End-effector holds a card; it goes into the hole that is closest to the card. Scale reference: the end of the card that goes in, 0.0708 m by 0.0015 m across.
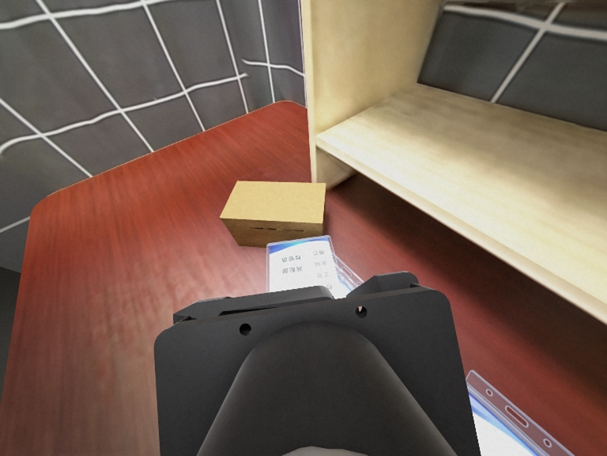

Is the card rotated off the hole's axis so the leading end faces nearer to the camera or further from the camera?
further
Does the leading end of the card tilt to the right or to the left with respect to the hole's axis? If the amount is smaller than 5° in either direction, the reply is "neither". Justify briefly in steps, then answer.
Leading end at (298, 239)
50 mm back along its center line: (303, 281)
If it were straight, that would be at (291, 283)
The difference has a component of 11.4 px to the right
At about 1.05 px/mm, that's 11.4 / 1.05 = 10.9 mm
Its back end leans asin(10.9 / 50) = 13° that way, so its leading end points to the left
Answer: left
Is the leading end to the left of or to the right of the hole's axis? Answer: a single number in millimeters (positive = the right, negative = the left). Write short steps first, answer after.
Leading end at (298, 239), hole at (279, 229)
Gap along the axis ≈ 10.4 mm
Pushed straight in, it lands at (299, 231)
Its miss has a component of 20.6 px to the right
Scale that way ≈ 0.87 px/mm
Offset = 20.6 / 0.87 = 23.7 mm
Answer: +23.7
